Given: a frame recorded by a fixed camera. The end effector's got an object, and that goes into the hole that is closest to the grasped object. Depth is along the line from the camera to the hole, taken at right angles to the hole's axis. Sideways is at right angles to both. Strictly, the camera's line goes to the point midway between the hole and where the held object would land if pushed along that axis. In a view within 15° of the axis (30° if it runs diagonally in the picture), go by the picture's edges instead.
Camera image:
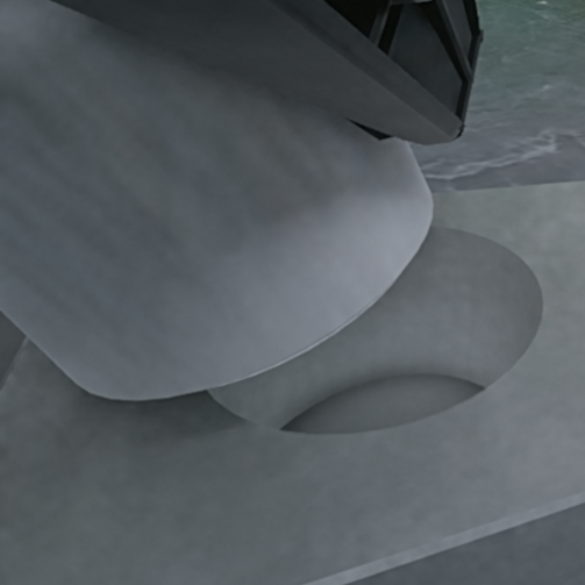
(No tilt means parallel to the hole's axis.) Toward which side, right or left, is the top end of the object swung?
left
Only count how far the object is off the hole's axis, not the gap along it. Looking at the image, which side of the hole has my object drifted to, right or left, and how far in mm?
Left, 9 mm
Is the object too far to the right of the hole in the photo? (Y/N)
N
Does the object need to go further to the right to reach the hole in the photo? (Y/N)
Y
